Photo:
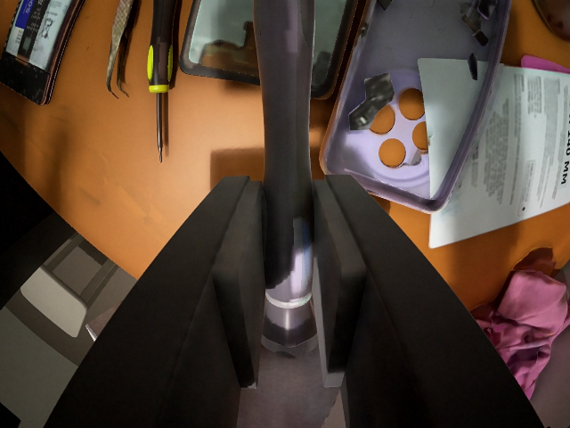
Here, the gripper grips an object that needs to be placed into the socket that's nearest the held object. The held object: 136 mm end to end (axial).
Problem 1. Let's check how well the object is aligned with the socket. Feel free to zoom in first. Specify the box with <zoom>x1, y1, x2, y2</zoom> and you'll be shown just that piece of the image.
<zoom>150, 138, 440, 428</zoom>
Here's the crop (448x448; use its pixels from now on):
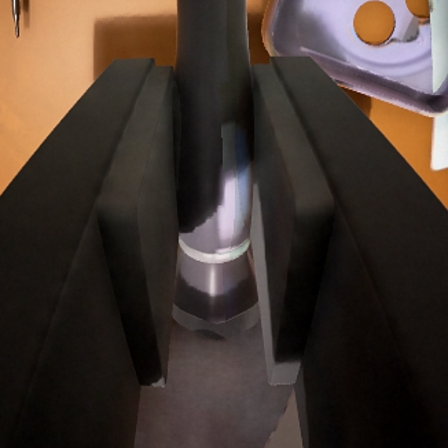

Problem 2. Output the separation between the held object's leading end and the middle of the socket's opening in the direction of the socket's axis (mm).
3.5 mm

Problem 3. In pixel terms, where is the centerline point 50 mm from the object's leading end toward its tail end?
(212, 43)

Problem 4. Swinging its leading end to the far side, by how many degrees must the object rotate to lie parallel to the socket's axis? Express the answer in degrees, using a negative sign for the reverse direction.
+1

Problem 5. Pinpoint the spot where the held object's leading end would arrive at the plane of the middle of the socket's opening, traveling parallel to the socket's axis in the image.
(213, 302)

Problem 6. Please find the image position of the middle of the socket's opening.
(215, 301)

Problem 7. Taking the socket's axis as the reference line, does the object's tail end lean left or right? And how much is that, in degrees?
Left, 8°

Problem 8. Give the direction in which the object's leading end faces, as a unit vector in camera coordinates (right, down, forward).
[0.02, 0.91, 0.41]

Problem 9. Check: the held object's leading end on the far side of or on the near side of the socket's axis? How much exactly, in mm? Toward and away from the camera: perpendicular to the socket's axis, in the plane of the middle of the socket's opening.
Near side, 0.5 mm

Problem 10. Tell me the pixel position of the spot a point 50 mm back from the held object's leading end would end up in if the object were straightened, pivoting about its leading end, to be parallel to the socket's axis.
(258, 49)

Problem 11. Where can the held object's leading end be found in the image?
(215, 292)
